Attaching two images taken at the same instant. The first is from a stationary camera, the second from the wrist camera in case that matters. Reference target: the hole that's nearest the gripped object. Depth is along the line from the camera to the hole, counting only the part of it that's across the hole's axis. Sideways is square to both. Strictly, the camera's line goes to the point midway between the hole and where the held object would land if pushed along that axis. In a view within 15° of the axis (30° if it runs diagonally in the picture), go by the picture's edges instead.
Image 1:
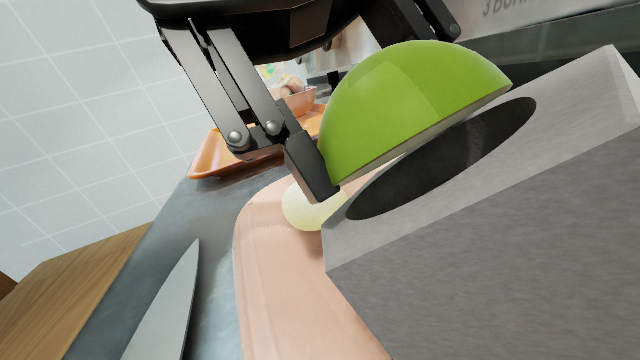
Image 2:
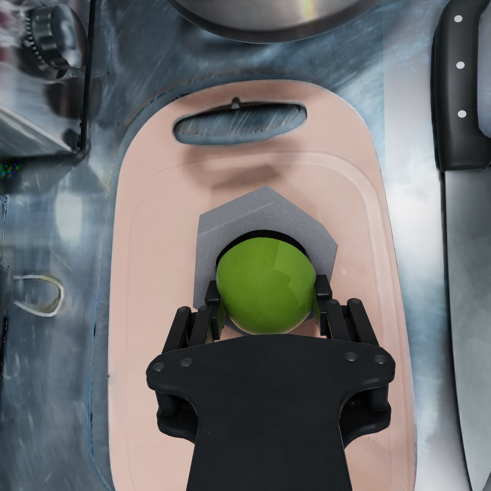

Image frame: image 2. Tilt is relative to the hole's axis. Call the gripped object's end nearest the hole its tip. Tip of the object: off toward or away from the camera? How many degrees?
Toward, 3°

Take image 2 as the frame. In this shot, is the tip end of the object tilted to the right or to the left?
It's tilted to the right.
